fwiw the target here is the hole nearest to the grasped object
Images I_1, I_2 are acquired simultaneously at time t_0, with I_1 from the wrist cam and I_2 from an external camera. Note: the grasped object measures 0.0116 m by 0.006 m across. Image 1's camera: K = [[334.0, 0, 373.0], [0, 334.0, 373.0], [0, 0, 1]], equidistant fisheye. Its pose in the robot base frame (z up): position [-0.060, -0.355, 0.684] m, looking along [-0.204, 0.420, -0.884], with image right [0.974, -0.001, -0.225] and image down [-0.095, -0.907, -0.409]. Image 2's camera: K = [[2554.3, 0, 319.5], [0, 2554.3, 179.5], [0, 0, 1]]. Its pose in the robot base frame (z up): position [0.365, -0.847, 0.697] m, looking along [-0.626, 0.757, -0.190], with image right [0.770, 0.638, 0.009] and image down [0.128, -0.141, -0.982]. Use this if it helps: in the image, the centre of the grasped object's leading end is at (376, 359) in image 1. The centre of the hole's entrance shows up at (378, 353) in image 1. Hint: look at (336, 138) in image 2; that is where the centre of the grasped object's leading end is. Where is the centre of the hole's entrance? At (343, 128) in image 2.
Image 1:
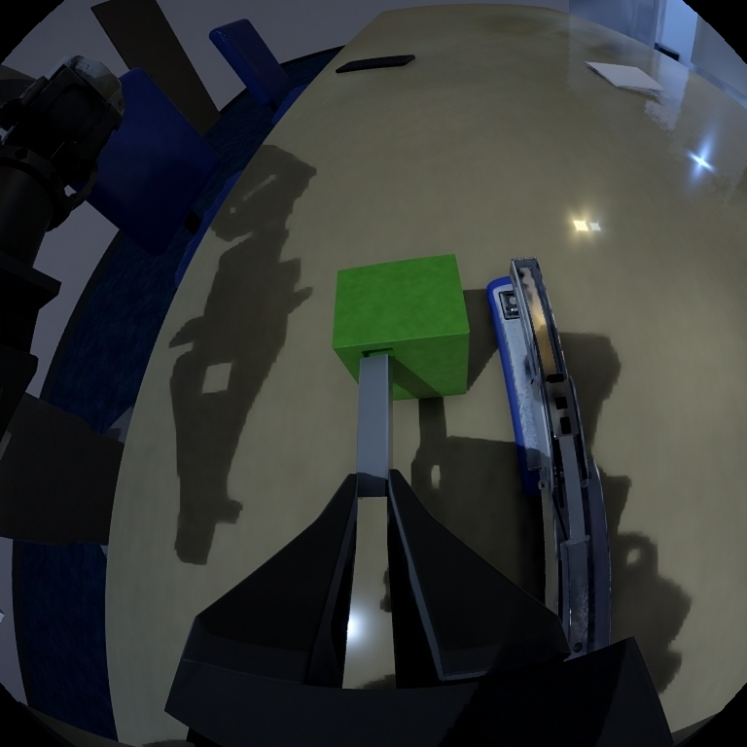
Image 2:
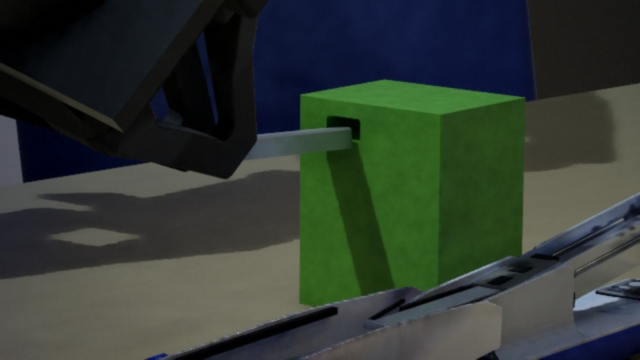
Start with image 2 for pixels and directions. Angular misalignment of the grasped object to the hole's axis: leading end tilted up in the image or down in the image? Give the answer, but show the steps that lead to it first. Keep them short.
Leading end at (336, 138)
30 mm back along its center line: (266, 145)
If it were straight, that would be at (266, 152)
The difference has a component of 6.6 px up in the image
At about 3.65 px/mm, that's 6.6 / 3.65 = 1.8 mm
Its tail end leans asin(1.8 / 30) = 3° that way, so its leading end points down in the image
So: Down

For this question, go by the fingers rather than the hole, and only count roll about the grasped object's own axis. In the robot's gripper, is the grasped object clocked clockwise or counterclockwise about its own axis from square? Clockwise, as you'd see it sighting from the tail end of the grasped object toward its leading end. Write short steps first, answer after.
Across its leading end, its midline runs from (335, 127) to (336, 148)
Square in the fingers, that would run from (338, 128) to (333, 148)
So it's rolled about 22° counterclockwise
So: Counterclockwise

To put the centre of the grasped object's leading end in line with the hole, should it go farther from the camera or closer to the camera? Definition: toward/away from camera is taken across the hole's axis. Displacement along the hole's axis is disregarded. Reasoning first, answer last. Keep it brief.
Image 2: leading end at (336, 138), hole at (343, 128)
Image 1: leading end at (376, 359), hole at (378, 353)
Let g be the gap along the axis, d the offset away from image 2's camera, and s the offset downward in image 2
s ≈ 2.2 mm
In image 2 it looks 2.5 mm out along the axis: 0.64 g + 0.77 d = 2.5
In image 1 it looks -1.0 mm across the axis (right is positive): -0.89 d + 0.46 s = -1.0
Solving: g = 1.2 mm, d = 2.3 mm
So: Closer

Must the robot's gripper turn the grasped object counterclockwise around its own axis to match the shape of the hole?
No

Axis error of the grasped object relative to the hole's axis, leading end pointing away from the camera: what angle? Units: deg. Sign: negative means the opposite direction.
1

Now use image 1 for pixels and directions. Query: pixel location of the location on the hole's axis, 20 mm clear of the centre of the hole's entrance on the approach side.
(379, 402)

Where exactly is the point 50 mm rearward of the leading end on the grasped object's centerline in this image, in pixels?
(373, 489)

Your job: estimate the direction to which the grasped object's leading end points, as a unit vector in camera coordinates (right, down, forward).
[0.02, -0.88, 0.47]

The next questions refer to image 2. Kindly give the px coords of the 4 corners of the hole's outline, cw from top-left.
(326, 114), (360, 119), (360, 143), (326, 138)

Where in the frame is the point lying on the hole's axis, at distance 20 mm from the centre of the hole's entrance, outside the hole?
(297, 137)

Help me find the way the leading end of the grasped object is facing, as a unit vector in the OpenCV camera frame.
[0.64, -0.08, 0.76]

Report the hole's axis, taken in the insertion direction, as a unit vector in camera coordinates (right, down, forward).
[0.64, -0.14, 0.76]

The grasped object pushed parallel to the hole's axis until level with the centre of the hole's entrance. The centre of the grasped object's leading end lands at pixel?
(338, 137)

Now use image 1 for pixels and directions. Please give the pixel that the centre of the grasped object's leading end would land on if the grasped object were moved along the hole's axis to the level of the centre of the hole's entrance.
(375, 357)
